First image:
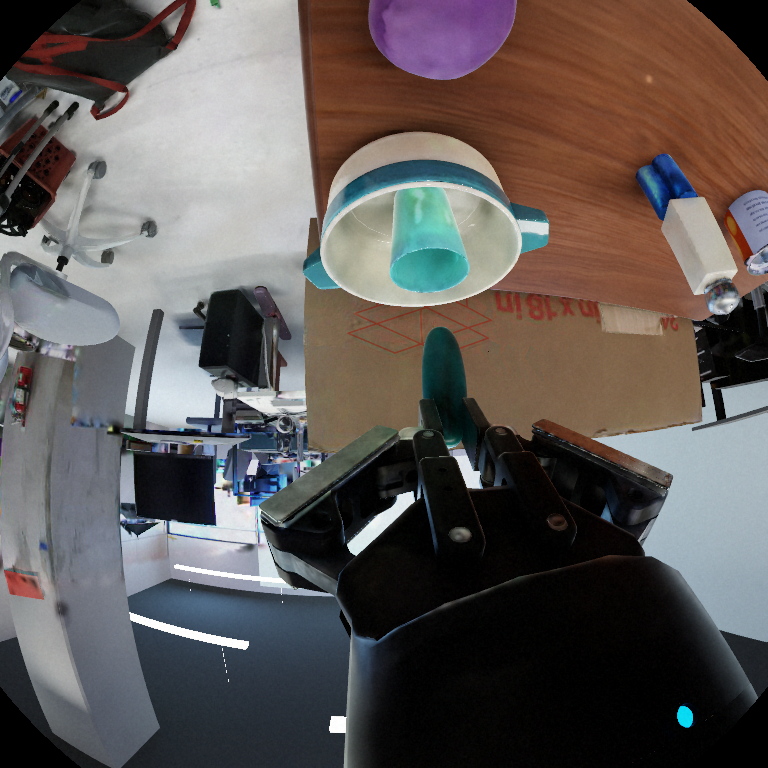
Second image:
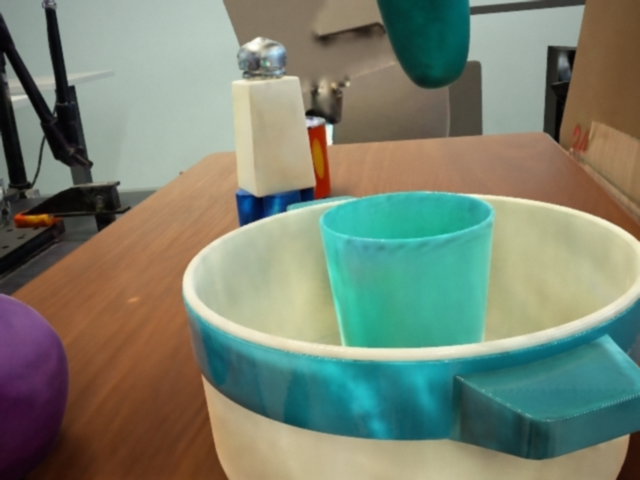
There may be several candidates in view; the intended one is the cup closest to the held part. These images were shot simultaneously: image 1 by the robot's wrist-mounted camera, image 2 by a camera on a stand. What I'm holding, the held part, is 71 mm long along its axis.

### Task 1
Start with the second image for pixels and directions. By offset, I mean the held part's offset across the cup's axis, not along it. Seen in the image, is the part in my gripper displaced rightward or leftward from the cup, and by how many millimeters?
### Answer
Rightward, 11.0 mm

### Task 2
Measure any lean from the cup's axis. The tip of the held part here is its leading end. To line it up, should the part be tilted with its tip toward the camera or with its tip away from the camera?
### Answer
Tilt it 4° with its tip toward the camera.

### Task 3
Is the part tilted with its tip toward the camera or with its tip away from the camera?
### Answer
It's tilted 4° with its tip away from the camera.

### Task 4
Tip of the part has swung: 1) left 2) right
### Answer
2

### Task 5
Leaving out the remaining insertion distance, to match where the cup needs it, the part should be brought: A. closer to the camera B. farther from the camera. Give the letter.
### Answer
A

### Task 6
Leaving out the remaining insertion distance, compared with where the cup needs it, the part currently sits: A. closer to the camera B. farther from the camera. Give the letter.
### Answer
B

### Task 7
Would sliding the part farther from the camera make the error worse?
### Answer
Yes
